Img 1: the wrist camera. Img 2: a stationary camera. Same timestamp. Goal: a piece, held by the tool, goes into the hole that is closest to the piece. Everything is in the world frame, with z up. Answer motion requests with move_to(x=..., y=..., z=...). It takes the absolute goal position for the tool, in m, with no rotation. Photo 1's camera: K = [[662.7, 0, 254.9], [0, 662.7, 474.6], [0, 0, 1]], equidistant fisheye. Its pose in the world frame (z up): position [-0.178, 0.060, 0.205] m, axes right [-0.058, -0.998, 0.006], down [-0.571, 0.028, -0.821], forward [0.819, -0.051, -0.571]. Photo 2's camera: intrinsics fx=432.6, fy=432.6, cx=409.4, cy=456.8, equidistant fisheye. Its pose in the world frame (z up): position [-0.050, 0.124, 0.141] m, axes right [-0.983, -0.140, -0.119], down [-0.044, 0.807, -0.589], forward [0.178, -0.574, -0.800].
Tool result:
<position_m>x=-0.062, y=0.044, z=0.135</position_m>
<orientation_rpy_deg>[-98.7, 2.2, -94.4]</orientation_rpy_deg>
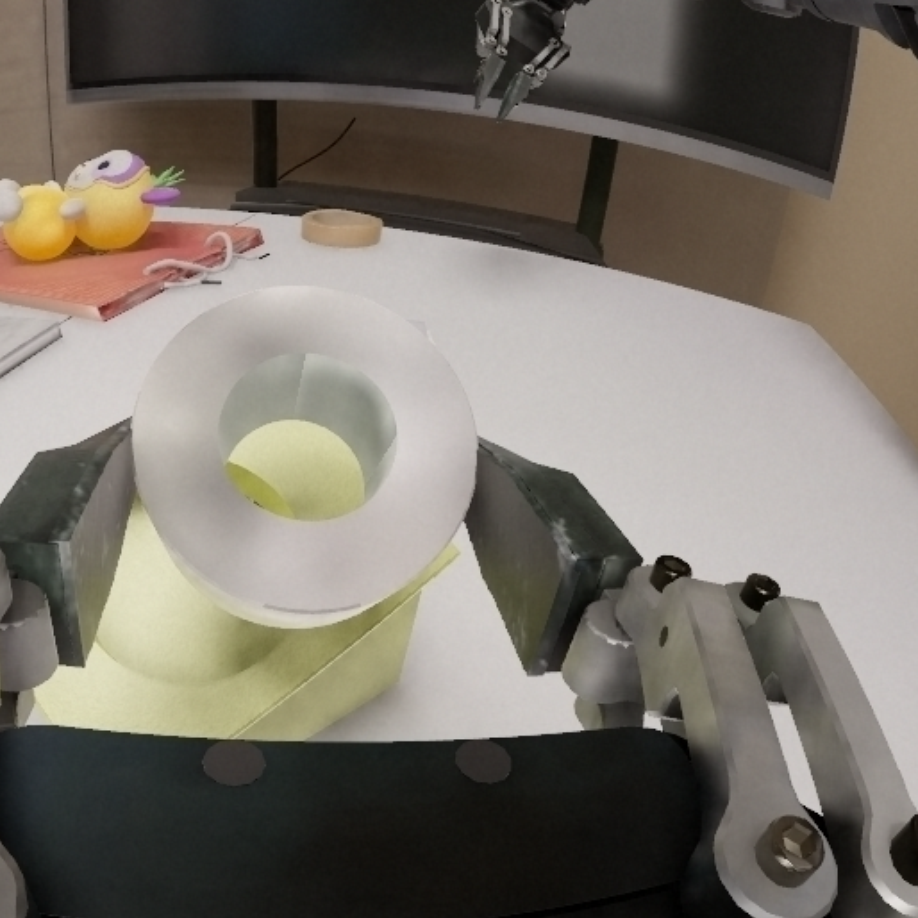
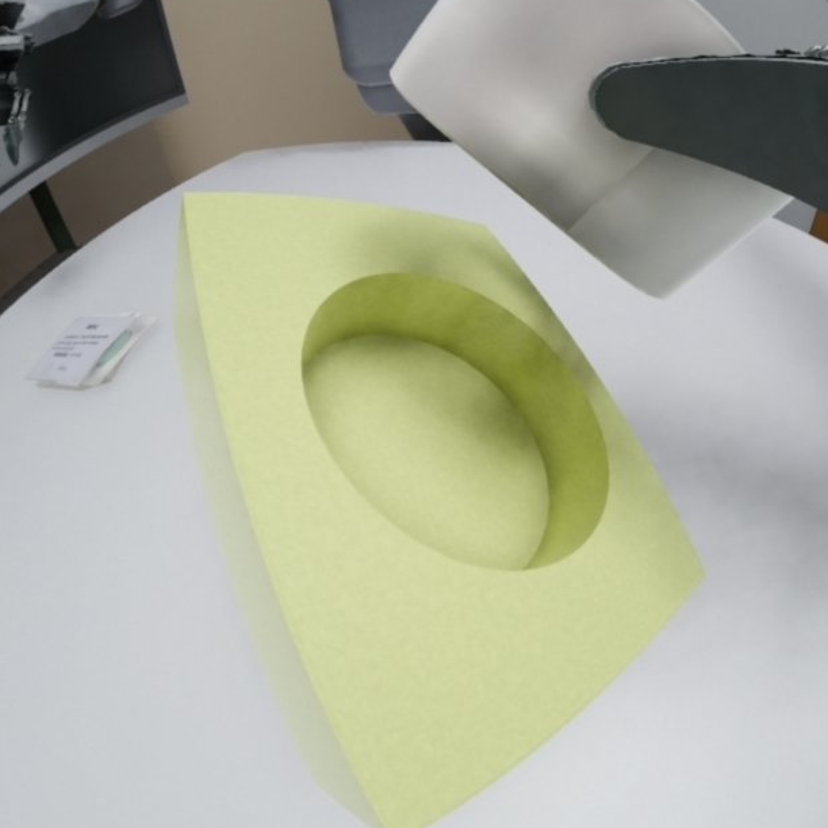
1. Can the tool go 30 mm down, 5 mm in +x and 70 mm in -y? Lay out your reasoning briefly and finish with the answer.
Now at x=-0.062, y=0.044, z=0.135
Move by x=0.005, y=-0.070, z=-0.030
x: -0.062 + 0.005 = -0.057
y: 0.044 - 0.070 = -0.026
z: 0.135 - 0.030 = 0.105
=> move_to(x=-0.057, y=-0.026, z=0.105)
